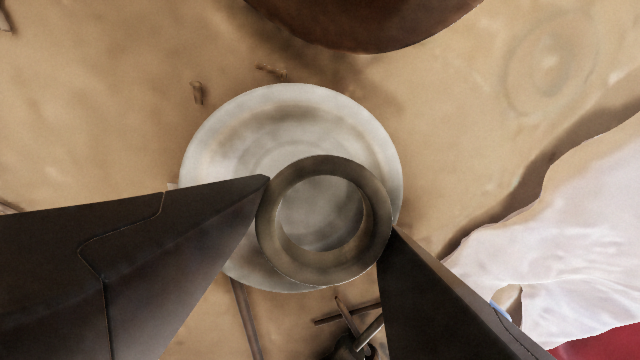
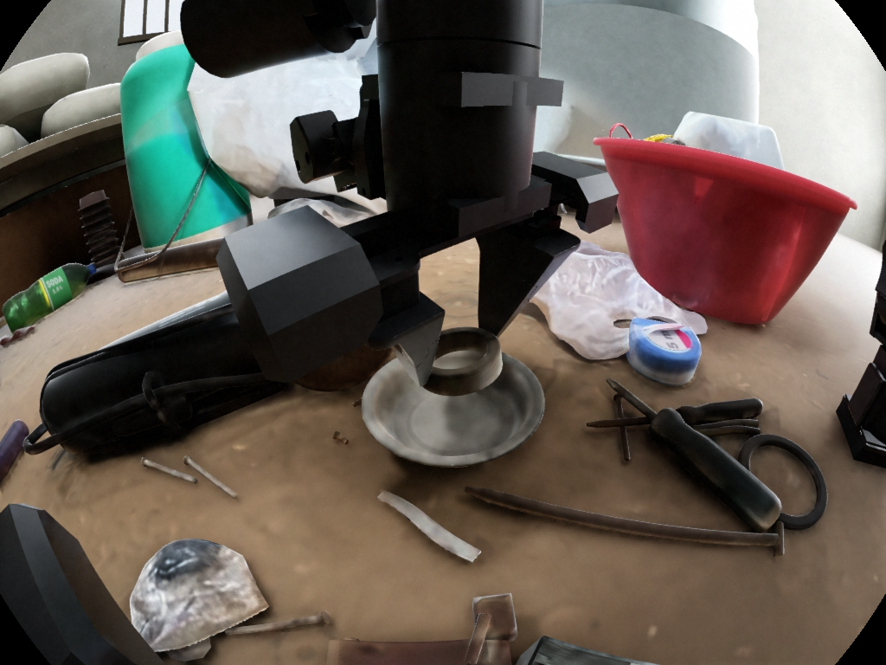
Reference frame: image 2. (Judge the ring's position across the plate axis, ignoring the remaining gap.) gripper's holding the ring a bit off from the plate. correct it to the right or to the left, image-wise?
to the left
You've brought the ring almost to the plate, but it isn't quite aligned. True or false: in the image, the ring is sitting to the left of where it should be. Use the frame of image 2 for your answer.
False
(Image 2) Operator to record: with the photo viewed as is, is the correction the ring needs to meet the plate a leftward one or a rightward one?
Leftward
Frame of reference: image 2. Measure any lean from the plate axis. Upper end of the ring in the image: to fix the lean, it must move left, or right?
right
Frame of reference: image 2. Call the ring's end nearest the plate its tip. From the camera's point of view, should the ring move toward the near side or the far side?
Toward the near side.
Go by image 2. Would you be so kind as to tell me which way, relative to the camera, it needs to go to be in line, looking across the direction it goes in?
Toward the camera
